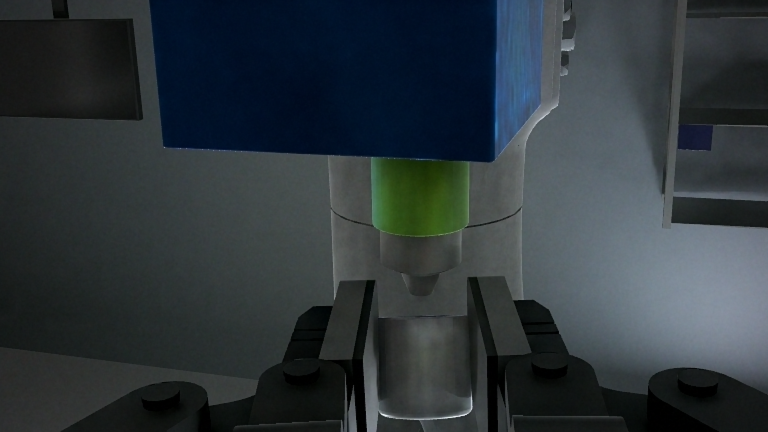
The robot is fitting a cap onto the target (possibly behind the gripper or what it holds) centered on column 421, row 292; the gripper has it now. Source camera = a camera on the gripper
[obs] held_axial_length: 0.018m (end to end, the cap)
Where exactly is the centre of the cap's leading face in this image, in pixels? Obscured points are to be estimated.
(422, 316)
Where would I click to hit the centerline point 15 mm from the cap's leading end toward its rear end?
(424, 395)
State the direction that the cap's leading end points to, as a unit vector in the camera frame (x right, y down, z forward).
[-0.03, -0.99, 0.10]
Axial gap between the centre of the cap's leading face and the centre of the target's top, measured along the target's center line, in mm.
5.0 mm
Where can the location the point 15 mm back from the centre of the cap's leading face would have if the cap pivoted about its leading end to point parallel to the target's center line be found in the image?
(423, 387)
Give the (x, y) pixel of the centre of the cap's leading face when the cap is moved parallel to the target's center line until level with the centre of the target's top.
(422, 291)
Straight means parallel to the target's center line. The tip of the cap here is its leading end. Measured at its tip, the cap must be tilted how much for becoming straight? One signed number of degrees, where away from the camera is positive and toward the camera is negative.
-22°
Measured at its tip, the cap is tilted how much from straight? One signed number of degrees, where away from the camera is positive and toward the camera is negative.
+22°
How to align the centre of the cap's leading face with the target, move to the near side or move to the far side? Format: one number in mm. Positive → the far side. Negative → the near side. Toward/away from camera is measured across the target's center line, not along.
-0.1
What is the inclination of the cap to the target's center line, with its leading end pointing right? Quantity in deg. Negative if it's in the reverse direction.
-1
